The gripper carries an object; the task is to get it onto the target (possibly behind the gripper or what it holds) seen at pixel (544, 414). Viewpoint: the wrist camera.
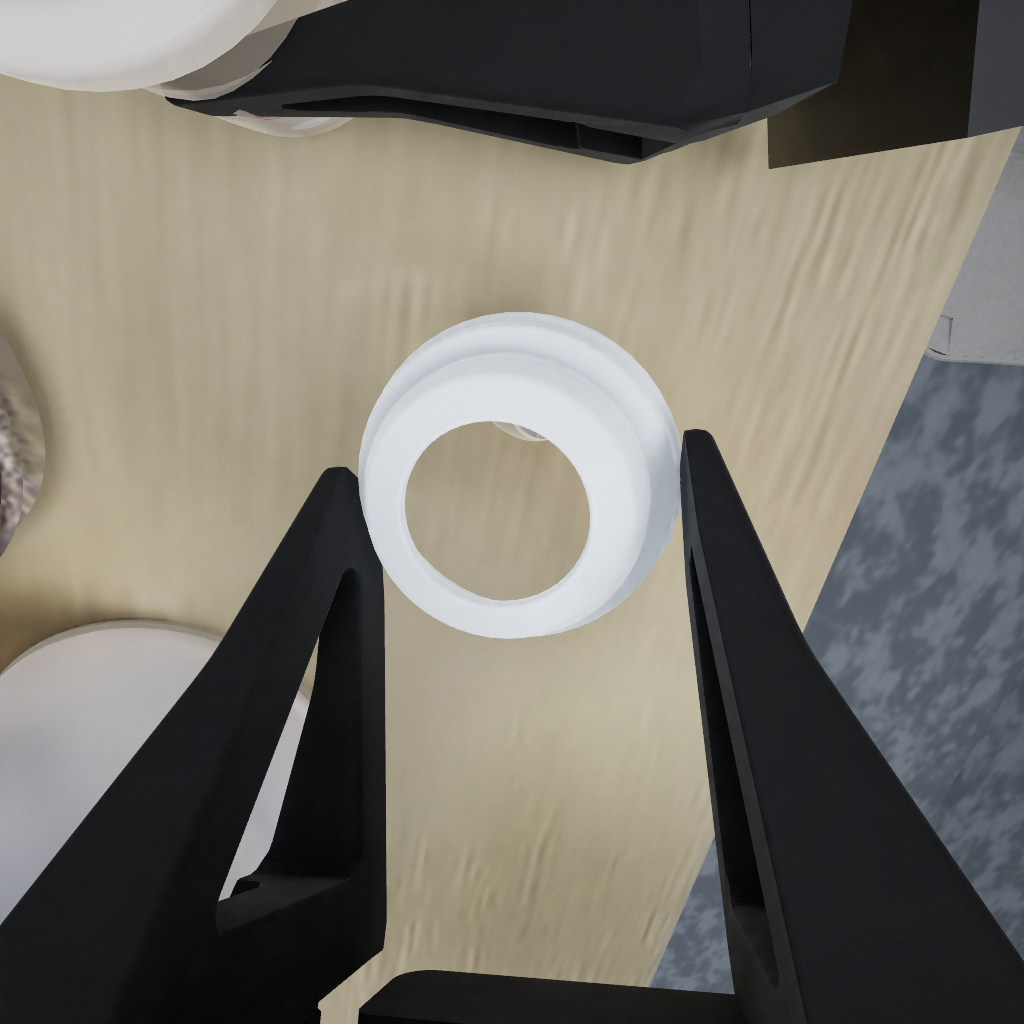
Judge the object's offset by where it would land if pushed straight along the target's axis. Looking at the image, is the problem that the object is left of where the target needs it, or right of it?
It's left of it.

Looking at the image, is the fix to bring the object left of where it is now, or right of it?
The fix is to bring it right.

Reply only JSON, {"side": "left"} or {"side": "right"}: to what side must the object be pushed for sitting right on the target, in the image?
{"side": "right"}

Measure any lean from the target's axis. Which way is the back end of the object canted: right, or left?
It's canted left.

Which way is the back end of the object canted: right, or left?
It's canted left.

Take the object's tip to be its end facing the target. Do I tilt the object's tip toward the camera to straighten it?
Yes.

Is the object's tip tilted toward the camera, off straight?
No.

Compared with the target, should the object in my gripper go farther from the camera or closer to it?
It should go closer to the camera.
